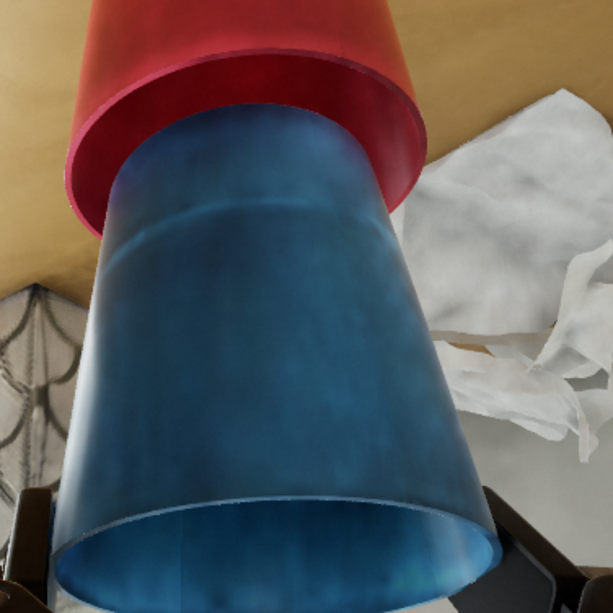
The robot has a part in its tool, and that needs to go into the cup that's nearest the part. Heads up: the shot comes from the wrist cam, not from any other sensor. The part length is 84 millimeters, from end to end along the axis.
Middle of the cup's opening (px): [240, 182]
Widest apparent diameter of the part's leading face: 268 px
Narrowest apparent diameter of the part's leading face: 179 px
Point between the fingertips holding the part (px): [242, 512]
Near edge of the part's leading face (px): [232, 101]
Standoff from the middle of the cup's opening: 5 mm
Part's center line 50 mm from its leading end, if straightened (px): [250, 420]
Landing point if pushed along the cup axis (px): [237, 185]

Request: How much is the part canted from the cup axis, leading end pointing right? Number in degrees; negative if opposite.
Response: -1

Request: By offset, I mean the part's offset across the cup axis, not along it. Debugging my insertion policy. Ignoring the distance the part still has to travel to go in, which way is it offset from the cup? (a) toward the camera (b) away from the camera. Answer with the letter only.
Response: b

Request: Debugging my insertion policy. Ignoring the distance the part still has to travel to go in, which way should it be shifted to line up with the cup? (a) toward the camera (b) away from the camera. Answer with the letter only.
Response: a

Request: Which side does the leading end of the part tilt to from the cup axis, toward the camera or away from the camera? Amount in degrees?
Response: Away, 7°
